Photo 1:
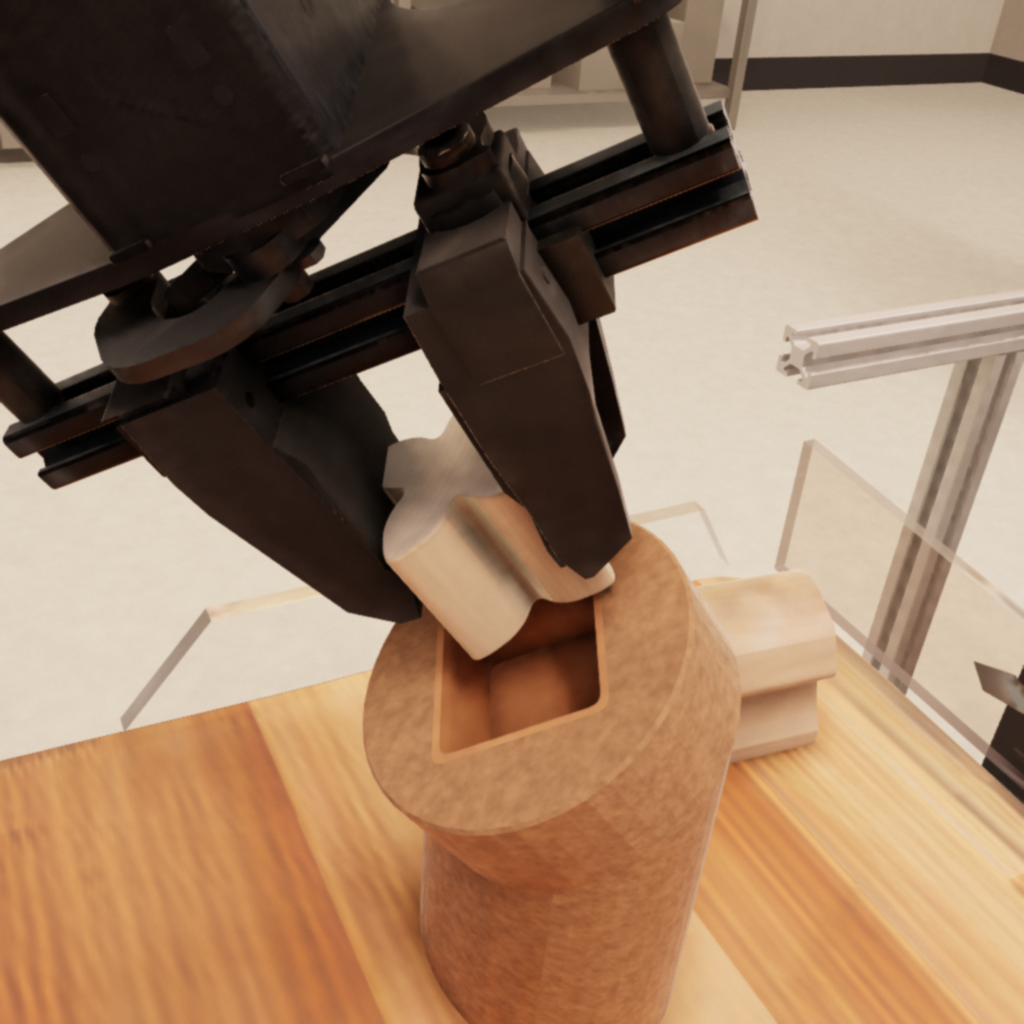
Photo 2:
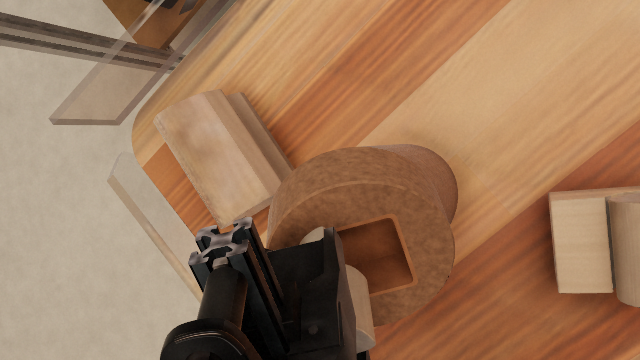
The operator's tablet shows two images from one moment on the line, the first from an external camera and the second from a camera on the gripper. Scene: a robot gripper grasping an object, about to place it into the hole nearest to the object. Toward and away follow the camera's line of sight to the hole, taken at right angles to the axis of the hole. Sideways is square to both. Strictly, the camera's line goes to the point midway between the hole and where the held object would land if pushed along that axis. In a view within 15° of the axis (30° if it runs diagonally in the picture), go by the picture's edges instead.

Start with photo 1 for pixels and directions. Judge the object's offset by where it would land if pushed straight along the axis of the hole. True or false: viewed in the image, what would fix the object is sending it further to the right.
False
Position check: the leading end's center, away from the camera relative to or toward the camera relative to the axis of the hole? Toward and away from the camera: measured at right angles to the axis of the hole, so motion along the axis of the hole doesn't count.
Away
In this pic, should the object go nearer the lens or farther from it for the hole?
Nearer
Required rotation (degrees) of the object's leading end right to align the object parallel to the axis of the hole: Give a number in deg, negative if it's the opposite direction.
1
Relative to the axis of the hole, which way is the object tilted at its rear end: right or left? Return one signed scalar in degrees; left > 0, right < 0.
-1
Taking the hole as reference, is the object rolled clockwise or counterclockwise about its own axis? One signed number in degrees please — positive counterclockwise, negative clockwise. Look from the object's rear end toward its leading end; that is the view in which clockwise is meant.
14
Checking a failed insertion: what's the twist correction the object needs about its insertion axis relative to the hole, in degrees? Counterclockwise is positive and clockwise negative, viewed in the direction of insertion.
-14°
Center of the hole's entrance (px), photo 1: (516, 656)
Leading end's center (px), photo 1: (526, 569)
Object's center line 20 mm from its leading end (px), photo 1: (462, 485)
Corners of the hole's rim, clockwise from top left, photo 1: (442, 617), (589, 562), (604, 702), (439, 756)
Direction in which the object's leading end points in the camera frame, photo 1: [0.46, 0.62, 0.63]
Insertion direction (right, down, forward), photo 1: [0.47, 0.61, 0.63]
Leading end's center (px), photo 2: (309, 271)
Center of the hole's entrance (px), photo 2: (360, 262)
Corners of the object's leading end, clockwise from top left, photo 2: (249, 262), (322, 222), (369, 280), (298, 316)
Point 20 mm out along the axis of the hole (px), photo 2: (367, 313)
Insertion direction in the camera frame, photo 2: [-0.03, -0.53, 0.85]
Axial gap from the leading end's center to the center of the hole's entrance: 2 mm
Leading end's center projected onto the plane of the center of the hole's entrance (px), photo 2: (309, 267)
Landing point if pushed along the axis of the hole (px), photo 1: (531, 575)
